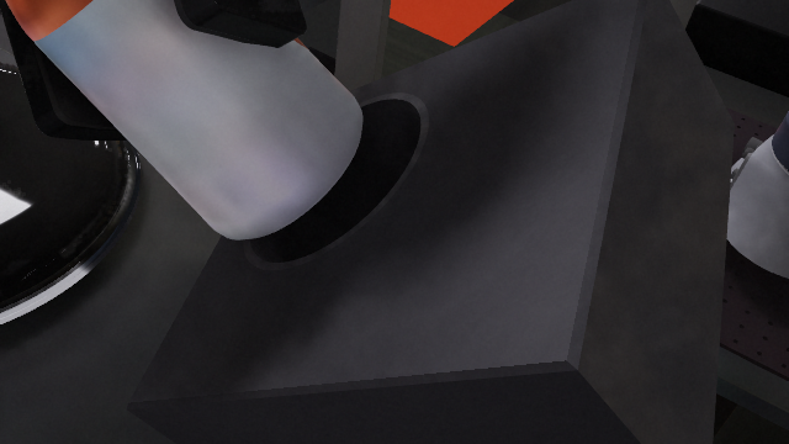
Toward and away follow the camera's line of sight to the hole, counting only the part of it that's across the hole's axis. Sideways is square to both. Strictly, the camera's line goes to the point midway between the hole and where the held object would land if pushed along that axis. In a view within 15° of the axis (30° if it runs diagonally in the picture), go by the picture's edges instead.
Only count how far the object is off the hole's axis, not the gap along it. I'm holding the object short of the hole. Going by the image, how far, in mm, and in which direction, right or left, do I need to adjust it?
4 mm, right
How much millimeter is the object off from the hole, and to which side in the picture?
4 mm to the left
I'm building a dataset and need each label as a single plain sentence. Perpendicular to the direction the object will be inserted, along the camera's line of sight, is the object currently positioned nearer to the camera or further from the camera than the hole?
It is positioned further from the camera.
